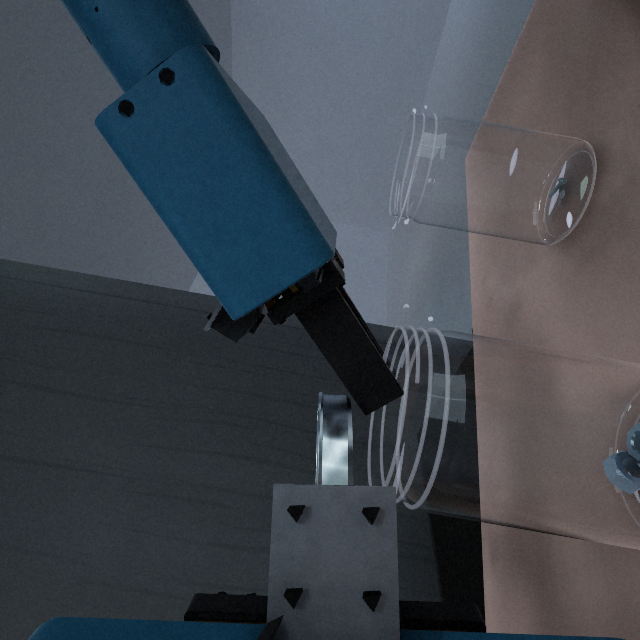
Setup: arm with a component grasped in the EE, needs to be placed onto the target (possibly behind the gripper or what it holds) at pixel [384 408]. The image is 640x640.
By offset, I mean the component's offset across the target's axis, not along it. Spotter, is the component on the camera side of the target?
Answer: No

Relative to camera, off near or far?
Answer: Far

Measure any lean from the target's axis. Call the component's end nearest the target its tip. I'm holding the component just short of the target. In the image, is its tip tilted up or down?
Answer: Up

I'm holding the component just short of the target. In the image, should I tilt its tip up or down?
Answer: Down

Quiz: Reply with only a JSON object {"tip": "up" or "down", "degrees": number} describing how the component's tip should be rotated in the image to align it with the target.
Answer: {"tip": "down", "degrees": 8}

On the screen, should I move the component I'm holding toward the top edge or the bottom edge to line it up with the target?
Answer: top

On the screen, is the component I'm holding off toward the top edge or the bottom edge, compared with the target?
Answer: bottom

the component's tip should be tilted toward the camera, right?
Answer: no

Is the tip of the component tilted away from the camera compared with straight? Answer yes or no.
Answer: no
